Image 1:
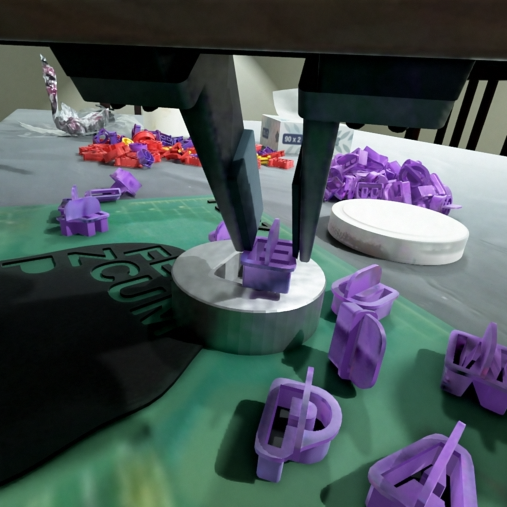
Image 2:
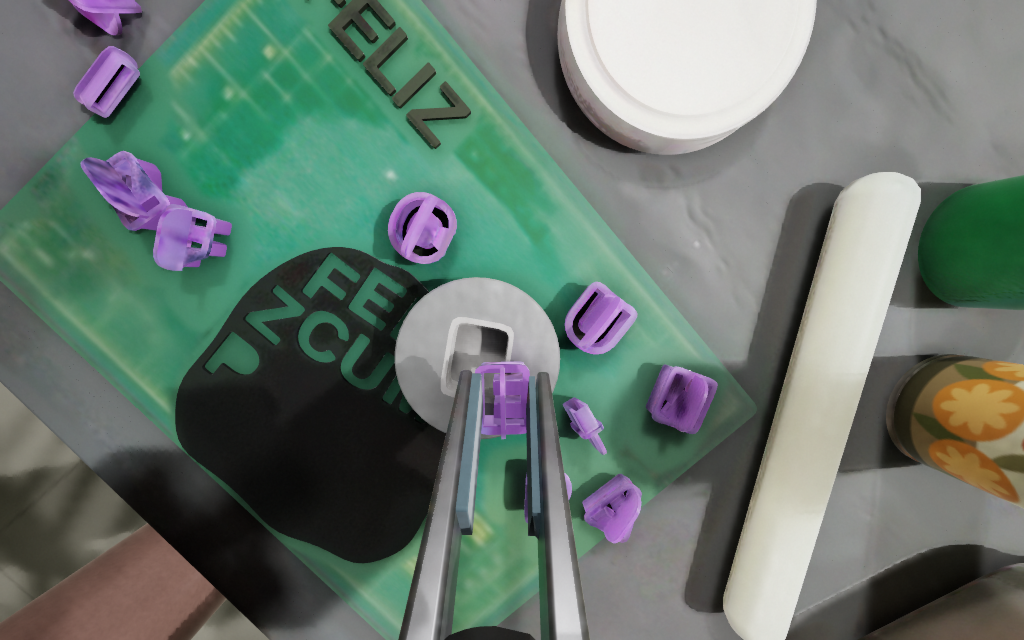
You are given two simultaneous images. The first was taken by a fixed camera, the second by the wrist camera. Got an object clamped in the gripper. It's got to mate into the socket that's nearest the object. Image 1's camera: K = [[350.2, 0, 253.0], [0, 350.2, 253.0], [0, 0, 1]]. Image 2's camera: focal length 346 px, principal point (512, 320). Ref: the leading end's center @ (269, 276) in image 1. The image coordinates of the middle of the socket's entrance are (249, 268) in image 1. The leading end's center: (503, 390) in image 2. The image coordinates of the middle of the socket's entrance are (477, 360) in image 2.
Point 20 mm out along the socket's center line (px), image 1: (253, 226)
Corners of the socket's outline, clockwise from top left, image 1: (210, 274), (239, 251), (284, 262), (261, 289)
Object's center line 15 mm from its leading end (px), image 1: (272, 242)
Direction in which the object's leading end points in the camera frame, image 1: [-0.07, 0.90, 0.42]
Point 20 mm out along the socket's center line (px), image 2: (473, 373)
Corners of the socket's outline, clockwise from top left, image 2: (455, 321), (512, 331), (499, 399), (443, 390)
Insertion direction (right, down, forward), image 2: [-0.02, -0.11, 0.99]
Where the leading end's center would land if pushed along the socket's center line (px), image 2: (503, 387)
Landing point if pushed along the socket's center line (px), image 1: (268, 284)
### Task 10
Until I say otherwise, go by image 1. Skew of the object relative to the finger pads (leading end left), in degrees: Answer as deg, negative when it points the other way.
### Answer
0
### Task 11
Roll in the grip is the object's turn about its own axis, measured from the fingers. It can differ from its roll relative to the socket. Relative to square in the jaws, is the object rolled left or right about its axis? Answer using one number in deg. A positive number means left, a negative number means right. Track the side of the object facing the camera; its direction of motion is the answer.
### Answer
-3
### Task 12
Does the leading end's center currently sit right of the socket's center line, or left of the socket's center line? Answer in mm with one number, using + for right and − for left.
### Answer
8.9
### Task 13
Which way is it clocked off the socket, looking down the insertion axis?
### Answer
Counterclockwise
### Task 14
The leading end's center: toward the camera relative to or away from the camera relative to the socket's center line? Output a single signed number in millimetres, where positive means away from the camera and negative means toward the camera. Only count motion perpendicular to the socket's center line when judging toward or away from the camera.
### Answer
-13.0
